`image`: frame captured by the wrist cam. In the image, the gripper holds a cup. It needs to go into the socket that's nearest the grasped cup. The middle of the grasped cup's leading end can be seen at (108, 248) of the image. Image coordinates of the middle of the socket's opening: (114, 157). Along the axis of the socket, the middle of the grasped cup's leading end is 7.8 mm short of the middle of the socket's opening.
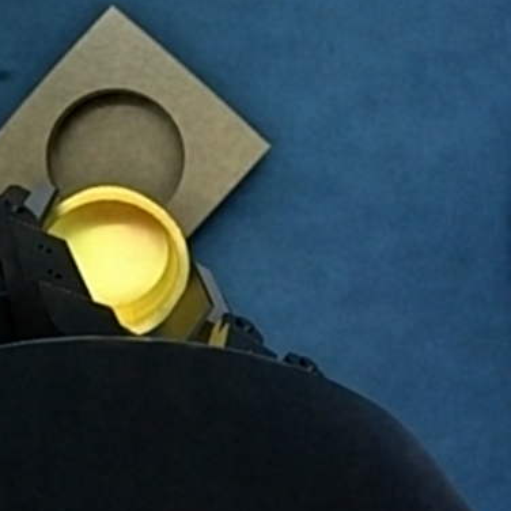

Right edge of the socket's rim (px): (184, 157)
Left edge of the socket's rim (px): (45, 158)
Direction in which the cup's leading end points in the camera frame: [-0.04, -0.30, 0.95]
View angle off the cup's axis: 19.1 degrees
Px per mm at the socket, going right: 3.0
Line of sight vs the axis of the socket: 3.9 degrees
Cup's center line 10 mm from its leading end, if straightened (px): (106, 254)
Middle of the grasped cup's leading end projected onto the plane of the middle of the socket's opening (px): (110, 244)
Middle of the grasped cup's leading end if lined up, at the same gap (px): (112, 157)

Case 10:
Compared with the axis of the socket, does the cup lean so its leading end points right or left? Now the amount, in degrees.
3.5 degrees left

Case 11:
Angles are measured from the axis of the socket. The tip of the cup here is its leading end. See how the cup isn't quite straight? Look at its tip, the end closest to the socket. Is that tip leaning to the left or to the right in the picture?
Left

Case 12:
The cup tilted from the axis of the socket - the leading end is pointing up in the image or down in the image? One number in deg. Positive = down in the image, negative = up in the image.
-9.6

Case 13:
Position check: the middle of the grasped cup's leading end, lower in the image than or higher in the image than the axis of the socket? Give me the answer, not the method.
Lower

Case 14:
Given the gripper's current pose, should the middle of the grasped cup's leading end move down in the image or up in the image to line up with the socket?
Up
